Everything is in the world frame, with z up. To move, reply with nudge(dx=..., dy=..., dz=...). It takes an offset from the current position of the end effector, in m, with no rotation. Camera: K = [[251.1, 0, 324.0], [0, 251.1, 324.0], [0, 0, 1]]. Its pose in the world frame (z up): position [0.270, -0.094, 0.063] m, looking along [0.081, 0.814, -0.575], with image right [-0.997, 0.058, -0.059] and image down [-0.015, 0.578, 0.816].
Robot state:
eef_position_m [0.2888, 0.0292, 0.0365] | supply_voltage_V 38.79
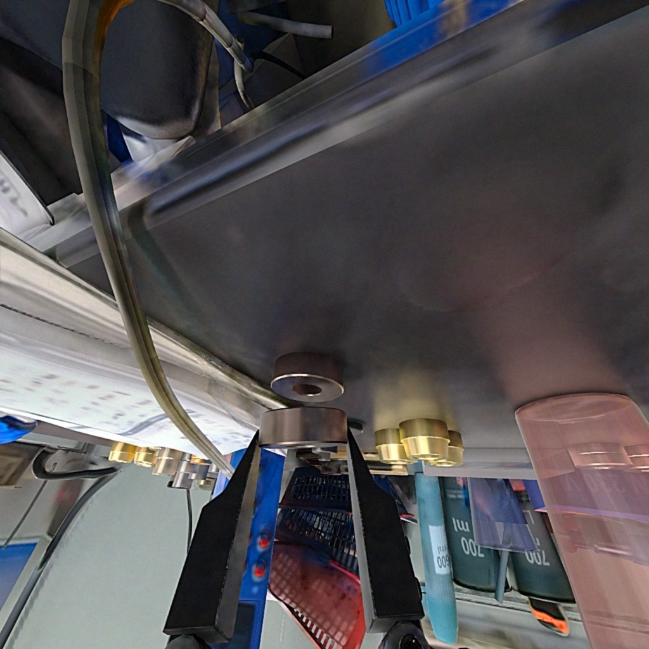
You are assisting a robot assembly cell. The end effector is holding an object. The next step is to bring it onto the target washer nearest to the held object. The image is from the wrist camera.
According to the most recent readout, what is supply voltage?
38.79 V

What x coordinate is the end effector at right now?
0.2888 m

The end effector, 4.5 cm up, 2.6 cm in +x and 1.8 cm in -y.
nudge(dx=0.0260, dy=-0.0180, dz=0.0450)
